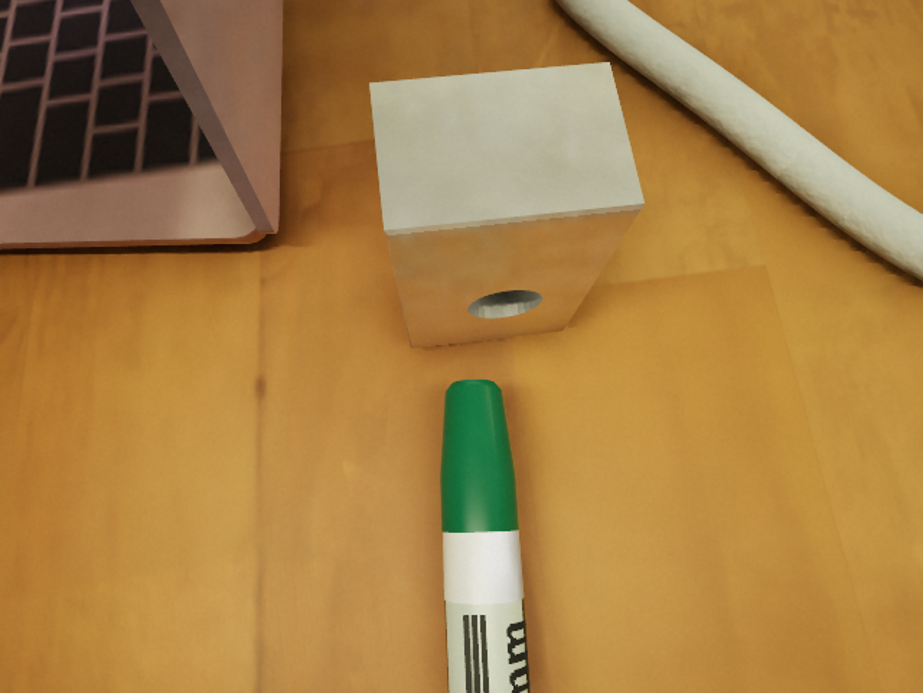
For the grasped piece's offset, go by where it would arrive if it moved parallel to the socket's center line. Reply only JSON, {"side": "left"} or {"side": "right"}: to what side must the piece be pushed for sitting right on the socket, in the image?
{"side": "right"}
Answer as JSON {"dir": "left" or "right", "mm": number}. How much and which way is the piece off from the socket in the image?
{"dir": "left", "mm": 11}
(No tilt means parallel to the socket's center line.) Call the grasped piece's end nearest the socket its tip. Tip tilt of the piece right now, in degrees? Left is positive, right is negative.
-5.8°
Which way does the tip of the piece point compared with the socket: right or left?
Right
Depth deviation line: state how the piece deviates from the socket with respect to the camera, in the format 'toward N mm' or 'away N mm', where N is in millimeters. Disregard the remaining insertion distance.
away 4 mm
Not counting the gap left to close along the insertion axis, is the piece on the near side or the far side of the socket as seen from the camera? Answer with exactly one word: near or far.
far
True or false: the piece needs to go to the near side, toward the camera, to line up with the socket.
True
